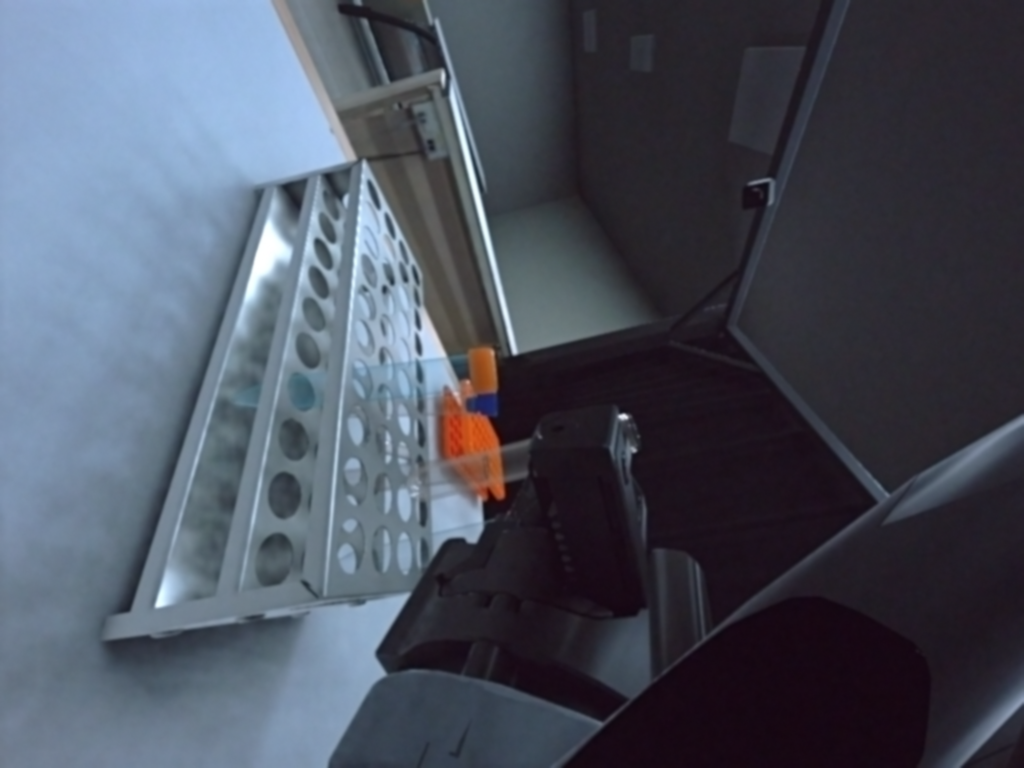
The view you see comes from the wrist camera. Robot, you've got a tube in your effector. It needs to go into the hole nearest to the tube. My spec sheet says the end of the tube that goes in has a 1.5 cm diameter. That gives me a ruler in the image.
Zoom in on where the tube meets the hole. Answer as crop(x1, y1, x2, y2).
crop(320, 400, 510, 590)
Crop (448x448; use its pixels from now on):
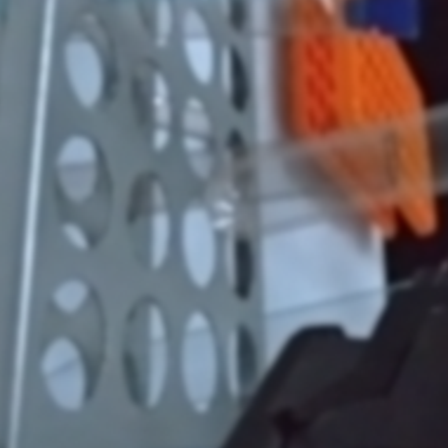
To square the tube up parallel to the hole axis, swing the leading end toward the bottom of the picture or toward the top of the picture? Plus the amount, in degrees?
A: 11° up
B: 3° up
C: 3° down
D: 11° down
B
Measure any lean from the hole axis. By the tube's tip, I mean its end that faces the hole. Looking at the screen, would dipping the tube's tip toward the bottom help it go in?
No
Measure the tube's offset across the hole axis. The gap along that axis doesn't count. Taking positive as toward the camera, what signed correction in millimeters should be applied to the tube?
-2 mm
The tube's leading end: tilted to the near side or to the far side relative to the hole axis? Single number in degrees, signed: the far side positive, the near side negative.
4
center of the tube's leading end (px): (209, 207)
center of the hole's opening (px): (150, 219)
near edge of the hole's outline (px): (126, 224)
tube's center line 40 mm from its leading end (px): (412, 156)
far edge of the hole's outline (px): (171, 215)
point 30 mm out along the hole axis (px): (302, 191)
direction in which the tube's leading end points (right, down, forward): [-0.96, 0.27, 0.13]
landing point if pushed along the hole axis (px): (146, 218)
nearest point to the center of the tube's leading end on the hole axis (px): (213, 208)
